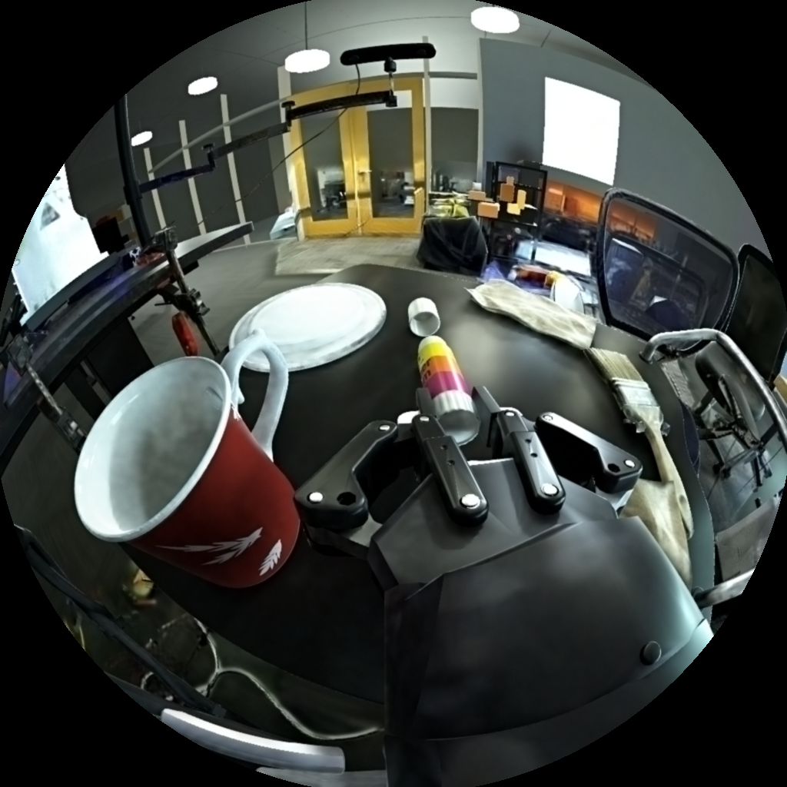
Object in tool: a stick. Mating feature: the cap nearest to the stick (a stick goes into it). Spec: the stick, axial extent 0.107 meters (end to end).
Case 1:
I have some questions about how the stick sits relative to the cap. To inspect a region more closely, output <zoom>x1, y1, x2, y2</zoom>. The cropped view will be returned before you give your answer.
<zoom>330, 260, 490, 420</zoom>
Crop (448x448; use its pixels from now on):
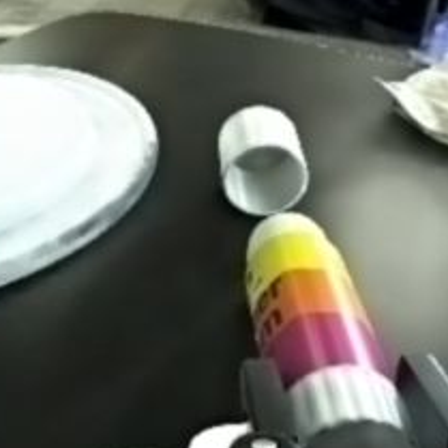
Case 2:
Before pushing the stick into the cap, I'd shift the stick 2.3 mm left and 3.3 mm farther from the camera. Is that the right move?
Not yet. That move goes the wrong way. Tilt the stick's back end 3° left and 10° farther from the camera, pivoting on its leading end. Shift the stick 2.3 mm left and 3.3 mm closer to the camera. Then slide it straight in.
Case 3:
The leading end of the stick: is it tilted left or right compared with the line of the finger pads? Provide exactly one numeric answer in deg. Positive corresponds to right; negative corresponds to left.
0
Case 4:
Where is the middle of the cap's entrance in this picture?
[265, 179]
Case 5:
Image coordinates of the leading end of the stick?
[285, 246]
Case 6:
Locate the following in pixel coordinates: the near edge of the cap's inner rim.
[258, 145]
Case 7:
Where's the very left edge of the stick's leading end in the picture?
[249, 254]
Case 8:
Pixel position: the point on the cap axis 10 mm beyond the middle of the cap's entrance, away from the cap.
[268, 194]
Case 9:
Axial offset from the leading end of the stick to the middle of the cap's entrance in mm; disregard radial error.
36.3 mm
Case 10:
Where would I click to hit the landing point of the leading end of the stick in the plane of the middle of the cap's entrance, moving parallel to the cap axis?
[273, 186]
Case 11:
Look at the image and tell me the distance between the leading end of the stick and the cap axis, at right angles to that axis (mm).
4.0
